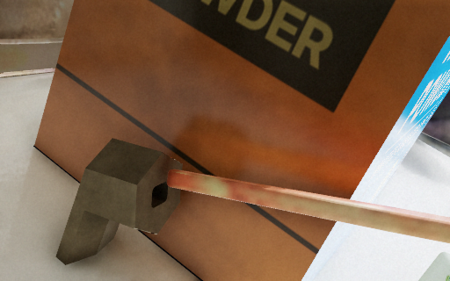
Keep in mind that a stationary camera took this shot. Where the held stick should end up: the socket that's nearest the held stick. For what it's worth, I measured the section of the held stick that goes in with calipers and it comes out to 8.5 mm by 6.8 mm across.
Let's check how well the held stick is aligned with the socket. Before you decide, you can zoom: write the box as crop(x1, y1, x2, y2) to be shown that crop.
crop(150, 110, 270, 230)
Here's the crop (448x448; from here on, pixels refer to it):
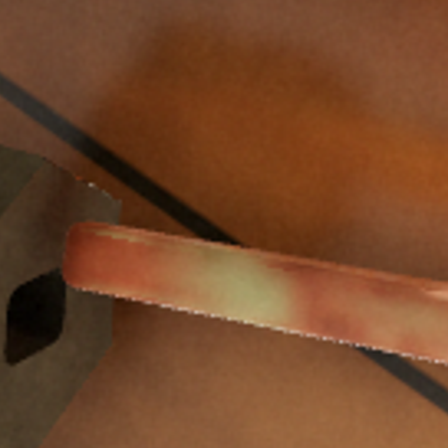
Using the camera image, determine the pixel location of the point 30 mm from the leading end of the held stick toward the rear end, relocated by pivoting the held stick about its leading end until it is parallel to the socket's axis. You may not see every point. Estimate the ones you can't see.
[322, 328]
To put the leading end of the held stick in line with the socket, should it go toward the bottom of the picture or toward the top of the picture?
down
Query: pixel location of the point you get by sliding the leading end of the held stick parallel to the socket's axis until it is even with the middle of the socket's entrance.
[50, 246]
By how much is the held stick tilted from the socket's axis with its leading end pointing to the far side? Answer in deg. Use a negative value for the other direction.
-7
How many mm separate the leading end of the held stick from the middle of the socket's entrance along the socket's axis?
2.3 mm
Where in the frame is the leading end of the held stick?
[69, 251]
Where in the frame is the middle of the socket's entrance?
[36, 315]
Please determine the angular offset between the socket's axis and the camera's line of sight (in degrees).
59 deg
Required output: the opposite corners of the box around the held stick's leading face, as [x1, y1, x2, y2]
[54, 219, 83, 283]
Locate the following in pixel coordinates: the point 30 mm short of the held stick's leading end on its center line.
[341, 302]
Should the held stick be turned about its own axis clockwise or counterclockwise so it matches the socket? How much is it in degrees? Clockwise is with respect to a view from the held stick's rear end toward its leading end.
counterclockwise, 15 deg
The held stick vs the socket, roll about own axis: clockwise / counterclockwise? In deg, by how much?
clockwise, 15 deg
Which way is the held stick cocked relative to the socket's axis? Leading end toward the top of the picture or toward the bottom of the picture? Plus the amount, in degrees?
down, 6 deg
